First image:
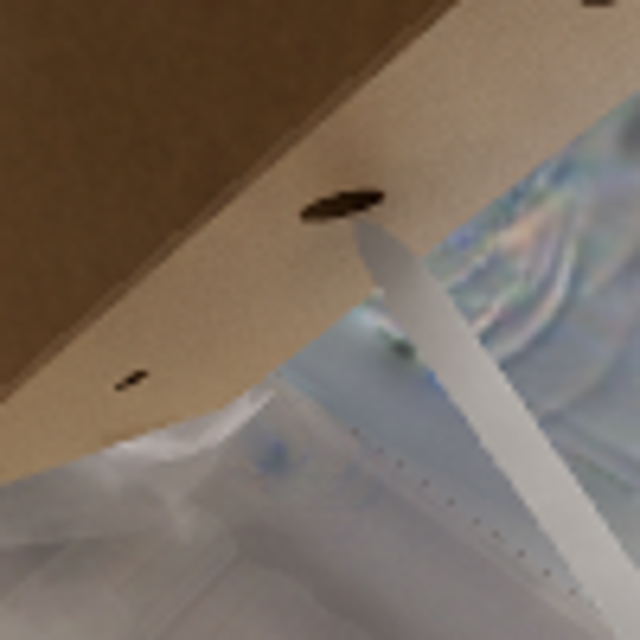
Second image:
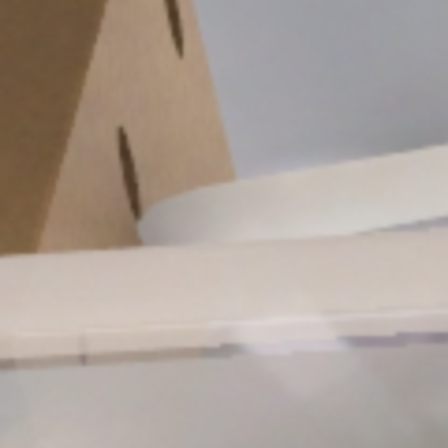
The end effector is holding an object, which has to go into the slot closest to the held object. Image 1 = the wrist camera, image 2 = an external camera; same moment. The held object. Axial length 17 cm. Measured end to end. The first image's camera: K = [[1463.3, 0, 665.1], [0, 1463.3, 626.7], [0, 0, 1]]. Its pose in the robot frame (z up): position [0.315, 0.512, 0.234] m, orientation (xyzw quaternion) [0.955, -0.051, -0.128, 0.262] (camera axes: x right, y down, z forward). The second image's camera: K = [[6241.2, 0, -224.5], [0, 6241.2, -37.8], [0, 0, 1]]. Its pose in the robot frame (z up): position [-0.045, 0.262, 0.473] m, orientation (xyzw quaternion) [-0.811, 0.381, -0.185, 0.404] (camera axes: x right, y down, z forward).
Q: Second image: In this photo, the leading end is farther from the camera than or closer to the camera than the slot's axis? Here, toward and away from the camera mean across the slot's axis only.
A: Farther

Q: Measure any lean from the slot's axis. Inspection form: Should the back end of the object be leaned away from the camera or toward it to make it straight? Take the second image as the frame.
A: The back end should be leaned 2° toward the camera.

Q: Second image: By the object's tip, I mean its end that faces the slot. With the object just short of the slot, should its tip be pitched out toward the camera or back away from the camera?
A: Back away from the camera

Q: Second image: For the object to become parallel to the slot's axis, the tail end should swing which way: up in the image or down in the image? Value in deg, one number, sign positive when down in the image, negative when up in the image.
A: 8

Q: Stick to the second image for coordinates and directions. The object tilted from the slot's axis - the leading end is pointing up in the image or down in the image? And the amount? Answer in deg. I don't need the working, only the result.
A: 8° down
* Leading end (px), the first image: [364, 222]
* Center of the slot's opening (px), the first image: [344, 205]
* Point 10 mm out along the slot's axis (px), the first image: [434, 349]
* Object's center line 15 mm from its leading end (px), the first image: [499, 416]
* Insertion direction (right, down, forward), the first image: [-0.52, -0.85, -0.12]
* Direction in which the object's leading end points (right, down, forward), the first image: [-0.57, -0.82, 0.01]
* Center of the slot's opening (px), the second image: [129, 173]
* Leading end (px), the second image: [140, 235]
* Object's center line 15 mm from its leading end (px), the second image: [318, 203]
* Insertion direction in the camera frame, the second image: [-0.95, 0.05, 0.31]
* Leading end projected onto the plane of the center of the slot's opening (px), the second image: [135, 236]
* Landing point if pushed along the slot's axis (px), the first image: [361, 217]
